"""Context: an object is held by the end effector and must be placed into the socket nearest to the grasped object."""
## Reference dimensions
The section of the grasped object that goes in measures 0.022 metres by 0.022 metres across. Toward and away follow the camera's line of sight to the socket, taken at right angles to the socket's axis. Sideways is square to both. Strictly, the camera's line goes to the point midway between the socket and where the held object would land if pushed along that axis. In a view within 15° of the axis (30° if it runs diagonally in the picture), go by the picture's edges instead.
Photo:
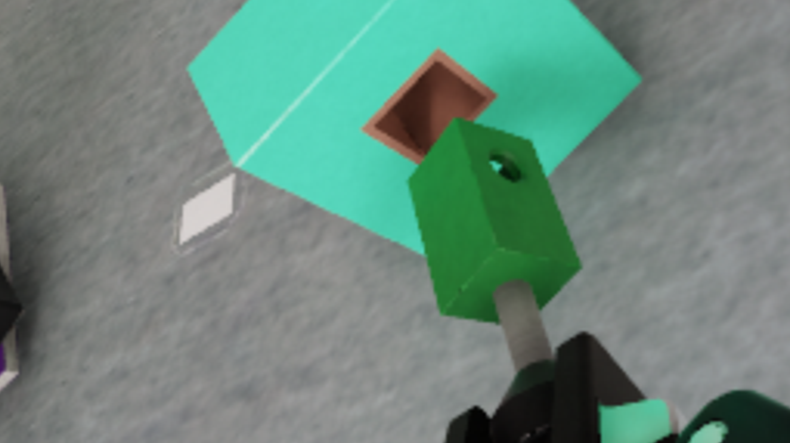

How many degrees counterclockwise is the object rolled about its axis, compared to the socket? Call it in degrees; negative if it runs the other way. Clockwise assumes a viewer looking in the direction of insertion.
+20
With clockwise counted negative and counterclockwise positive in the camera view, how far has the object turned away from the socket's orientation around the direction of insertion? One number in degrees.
+20°
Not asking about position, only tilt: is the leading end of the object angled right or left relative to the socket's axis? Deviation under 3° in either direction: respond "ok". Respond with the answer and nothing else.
Right
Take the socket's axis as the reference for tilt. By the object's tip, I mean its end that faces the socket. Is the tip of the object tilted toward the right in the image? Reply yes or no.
yes
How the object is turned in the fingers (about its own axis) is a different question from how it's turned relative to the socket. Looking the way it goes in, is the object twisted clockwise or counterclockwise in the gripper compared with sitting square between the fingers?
It's twisted counterclockwise in the gripper.
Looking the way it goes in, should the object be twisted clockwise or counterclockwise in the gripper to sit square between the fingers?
It should be twisted clockwise in the gripper.
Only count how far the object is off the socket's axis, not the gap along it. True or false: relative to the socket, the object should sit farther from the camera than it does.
True
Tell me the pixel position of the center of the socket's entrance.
(432, 111)
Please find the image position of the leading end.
(469, 159)
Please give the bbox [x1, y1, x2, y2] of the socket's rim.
[372, 59, 487, 160]
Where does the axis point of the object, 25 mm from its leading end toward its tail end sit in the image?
(495, 242)
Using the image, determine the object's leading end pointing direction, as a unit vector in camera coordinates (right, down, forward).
[-0.25, -0.67, 0.70]
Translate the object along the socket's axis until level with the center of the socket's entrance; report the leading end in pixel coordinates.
(429, 107)
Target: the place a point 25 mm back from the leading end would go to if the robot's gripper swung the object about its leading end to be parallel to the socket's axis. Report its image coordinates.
(524, 230)
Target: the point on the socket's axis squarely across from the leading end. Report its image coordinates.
(472, 163)
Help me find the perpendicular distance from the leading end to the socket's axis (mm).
2
